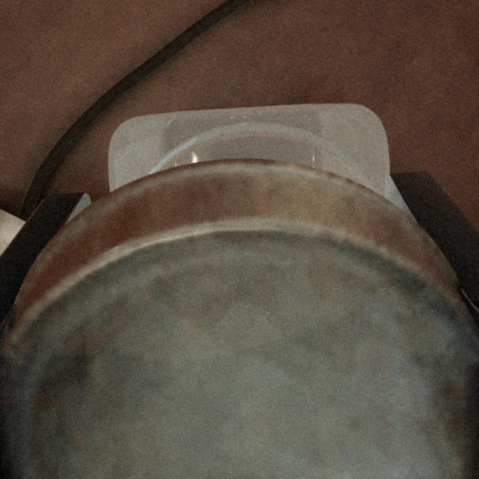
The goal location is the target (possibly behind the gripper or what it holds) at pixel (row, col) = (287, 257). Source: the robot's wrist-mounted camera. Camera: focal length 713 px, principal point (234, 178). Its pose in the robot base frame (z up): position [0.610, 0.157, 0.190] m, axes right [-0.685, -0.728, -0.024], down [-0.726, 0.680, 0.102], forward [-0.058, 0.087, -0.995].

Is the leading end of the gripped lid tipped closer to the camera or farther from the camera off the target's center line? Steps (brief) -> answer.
Leading end at (239, 365)
10 mm back along its center line: (241, 443)
If it were straight, that would be at (237, 408)
The difference has a component of 37.9 px farther from the camera
At about 11.23 px/mm, that's 37.9 / 11.23 = 3.4 mm
Its tail end leans asin(3.4 / 10) = 20° that way, so its leading end points closer to the camera
Final answer: closer

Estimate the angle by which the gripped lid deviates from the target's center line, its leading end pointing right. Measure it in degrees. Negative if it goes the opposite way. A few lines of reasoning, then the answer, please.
Leading end at (239, 365)
10 mm back along its center line: (241, 443)
If it were straight, that would be at (237, 408)
The difference has a component of 4.2 px right
At about 11.7 px/mm, that's 4.2 / 11.7 = 0.4 mm
Its tail end leans asin(0.4 / 10) = 2° that way, so its leading end points left
Final answer: -2

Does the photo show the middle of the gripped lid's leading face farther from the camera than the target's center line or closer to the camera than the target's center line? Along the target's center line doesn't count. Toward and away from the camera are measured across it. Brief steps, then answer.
Leading end at (239, 365), target at (257, 287)
Gap along the axis ≈ 14.8 mm
Pushed straight on, it lands at (241, 320)
Its miss has a component of 33.0 px farther from the camera
Scale that way ≈ 8.2 px/mm
Offset = 33.0 / 8.2 = 4.0 mm
Final answer: farther

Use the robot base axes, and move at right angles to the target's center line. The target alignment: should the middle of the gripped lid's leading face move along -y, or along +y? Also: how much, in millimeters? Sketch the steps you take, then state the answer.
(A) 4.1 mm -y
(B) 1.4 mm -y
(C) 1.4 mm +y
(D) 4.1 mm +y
Move right ≈ 1.8 mm, along [-0.69, -0.72, 0.00]
Move farther from the camera ≈ -4.0 mm, along [-0.72, 0.69, 0.00]
y: 1.8 × -0.72 + -4.0 × 0.69 = -4.1 mm
Final answer: A

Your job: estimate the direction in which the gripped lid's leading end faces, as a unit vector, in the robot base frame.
[0.27, -0.21, -0.94]

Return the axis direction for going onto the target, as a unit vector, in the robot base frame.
[0.00, 0.00, -1.00]

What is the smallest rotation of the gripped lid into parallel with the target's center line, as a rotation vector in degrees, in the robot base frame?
[12, 16, 0]

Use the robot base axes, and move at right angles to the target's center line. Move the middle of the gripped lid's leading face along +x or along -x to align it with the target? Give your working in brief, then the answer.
Move right ≈ 1.8 mm, along [-0.69, -0.72, 0.00]
Move farther from the camera ≈ -4.0 mm, along [-0.72, 0.69, 0.00]
x: 1.8 × -0.69 + -4.0 × -0.72 = 1.6 mm
Final answer: +x

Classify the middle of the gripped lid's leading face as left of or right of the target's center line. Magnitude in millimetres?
left, 1.8 mm
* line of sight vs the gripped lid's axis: 40 deg
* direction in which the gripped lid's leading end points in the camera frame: [-0.01, -0.43, 0.90]
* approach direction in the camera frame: [0.02, -0.10, 0.99]
